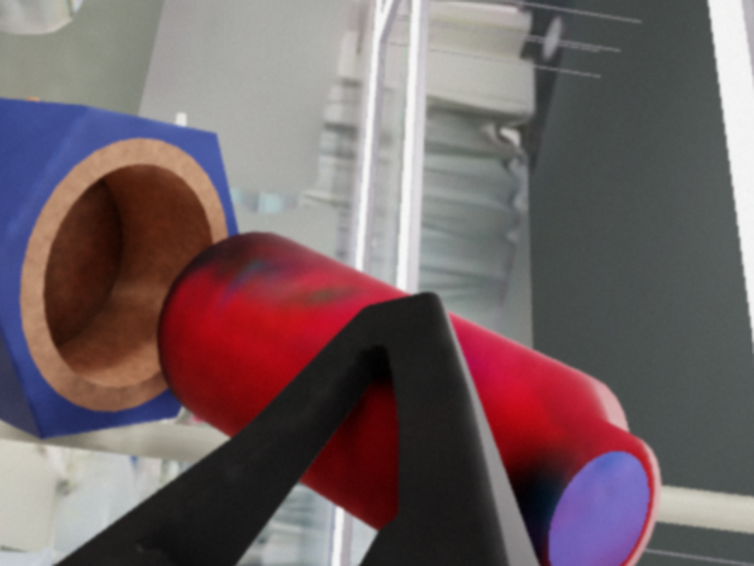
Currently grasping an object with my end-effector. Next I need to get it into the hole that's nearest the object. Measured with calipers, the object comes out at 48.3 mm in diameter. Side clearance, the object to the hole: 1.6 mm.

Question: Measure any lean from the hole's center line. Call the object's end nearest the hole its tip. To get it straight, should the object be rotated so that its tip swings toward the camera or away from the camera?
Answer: Toward the camera

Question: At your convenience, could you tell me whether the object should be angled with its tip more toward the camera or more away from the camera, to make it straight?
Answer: Toward

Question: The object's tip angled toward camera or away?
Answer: away

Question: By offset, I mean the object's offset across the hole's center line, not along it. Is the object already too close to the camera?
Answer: No

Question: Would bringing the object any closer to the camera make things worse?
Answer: No

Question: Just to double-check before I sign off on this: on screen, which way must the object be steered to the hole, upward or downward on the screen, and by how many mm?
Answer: Upward, 4.7 mm

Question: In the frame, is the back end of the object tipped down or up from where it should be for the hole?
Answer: down

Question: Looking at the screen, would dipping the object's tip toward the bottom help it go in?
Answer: Yes
